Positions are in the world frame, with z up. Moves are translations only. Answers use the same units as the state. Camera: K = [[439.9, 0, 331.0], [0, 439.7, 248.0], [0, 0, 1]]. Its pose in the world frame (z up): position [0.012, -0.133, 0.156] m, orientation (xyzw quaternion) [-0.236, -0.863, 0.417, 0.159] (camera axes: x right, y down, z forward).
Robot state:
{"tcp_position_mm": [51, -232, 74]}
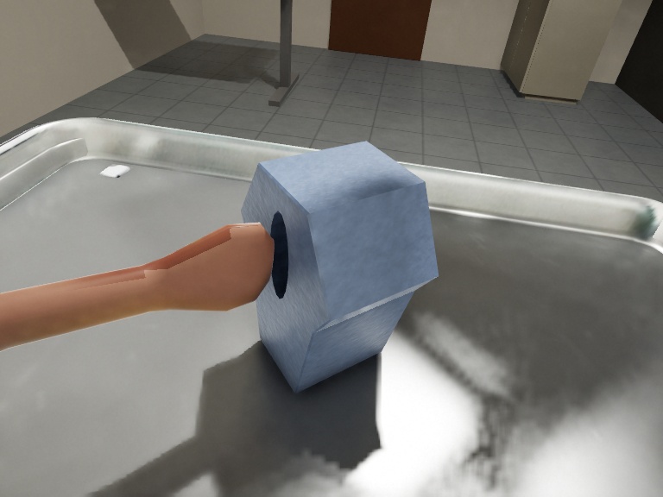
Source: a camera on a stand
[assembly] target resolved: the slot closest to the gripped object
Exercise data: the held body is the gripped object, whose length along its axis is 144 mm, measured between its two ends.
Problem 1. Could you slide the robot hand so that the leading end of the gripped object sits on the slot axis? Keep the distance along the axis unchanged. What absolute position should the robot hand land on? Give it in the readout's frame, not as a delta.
[51, -232, 74]
